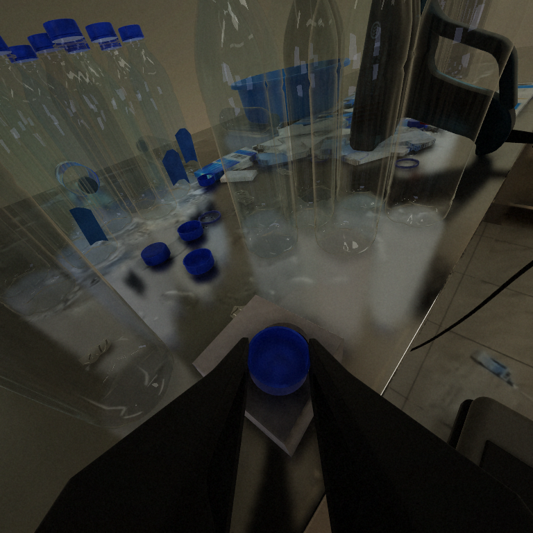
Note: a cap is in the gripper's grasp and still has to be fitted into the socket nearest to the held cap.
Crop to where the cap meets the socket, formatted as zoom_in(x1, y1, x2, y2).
zoom_in(180, 300, 370, 490)
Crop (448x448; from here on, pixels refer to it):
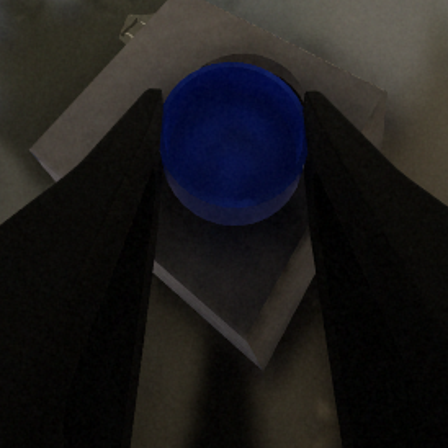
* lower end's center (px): (232, 152)
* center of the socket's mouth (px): (239, 111)
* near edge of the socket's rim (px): (258, 178)
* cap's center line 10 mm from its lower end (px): (232, 130)
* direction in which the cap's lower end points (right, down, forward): [0.02, 0.73, 0.68]
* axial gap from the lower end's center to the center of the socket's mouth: 7.7 mm
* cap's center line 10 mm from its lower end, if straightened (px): (225, 129)
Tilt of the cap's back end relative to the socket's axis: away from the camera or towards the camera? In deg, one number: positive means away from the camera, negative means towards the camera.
-2
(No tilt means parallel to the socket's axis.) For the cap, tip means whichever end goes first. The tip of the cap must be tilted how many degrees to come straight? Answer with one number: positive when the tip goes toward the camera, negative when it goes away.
+2°
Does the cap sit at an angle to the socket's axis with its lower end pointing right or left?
left
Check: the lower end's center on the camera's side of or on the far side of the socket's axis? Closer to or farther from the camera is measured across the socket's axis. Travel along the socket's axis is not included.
camera's side
